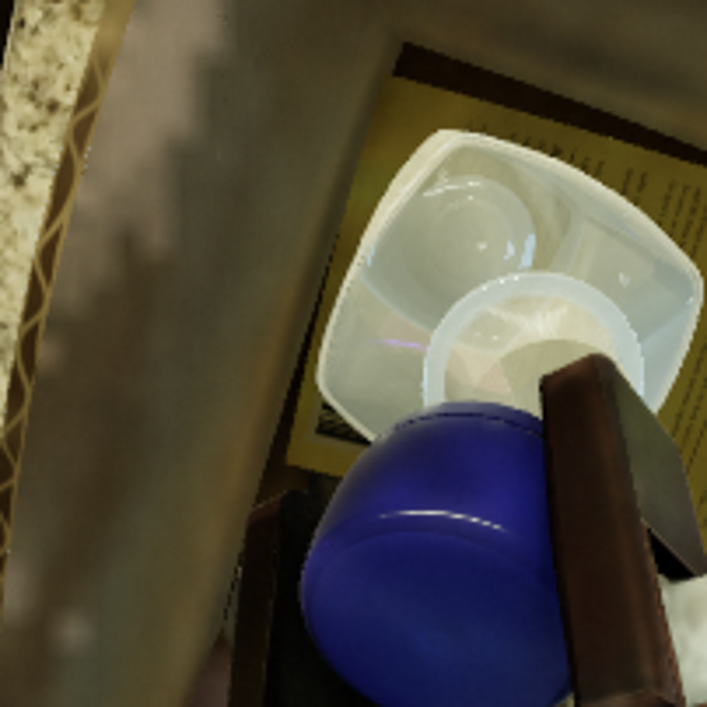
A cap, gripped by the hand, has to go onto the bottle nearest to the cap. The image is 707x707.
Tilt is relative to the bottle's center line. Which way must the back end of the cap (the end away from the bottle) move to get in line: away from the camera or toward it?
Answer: Toward it

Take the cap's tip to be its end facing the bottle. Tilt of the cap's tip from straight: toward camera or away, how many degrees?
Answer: Toward, 3.8°

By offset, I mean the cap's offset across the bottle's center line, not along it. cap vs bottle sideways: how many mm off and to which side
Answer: 11.3 mm, left

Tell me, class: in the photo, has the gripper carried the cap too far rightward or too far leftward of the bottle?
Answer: It has carried it too far leftward.

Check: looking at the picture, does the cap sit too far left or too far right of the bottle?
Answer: Too far left

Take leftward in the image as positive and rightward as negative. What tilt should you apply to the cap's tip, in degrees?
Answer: 16.8°

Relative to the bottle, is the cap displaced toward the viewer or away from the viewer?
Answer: Away from the viewer

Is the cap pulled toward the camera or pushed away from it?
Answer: pushed

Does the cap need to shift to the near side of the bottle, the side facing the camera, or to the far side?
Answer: near
